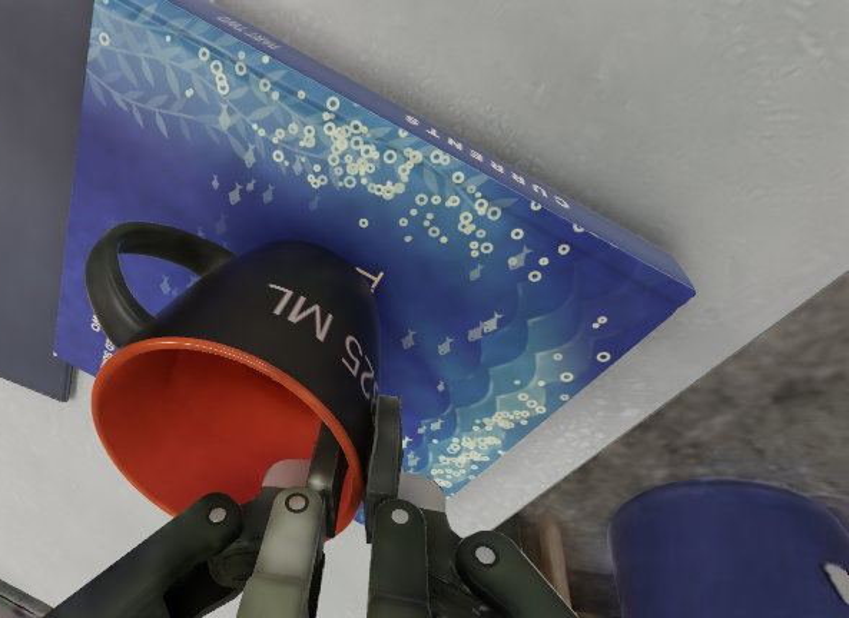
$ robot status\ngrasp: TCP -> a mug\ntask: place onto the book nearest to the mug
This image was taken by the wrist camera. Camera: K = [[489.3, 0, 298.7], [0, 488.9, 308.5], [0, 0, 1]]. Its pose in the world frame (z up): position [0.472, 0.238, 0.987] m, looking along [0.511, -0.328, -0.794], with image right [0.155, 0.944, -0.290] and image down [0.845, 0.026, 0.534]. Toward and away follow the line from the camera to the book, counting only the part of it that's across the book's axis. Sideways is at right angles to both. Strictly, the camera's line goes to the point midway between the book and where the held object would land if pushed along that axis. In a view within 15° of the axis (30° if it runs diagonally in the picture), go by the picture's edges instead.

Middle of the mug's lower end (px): (299, 312)
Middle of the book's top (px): (286, 333)
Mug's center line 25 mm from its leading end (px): (281, 344)
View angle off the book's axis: 41°
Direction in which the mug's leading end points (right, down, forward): [0.29, -0.52, 0.80]
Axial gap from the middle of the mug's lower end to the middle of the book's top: 5 mm
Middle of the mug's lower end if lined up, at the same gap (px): (283, 339)
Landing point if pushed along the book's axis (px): (302, 306)
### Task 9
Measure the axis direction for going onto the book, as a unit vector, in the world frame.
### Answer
[0.00, 0.00, -1.00]
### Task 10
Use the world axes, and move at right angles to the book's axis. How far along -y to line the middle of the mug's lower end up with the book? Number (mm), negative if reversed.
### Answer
10
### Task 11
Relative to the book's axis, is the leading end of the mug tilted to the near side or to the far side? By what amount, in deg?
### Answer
1° to the far side
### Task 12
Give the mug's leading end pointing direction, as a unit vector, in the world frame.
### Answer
[0.01, 0.00, -1.00]
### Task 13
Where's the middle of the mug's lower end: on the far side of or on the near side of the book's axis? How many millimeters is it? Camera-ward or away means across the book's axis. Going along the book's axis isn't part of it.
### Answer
19 mm to the near side
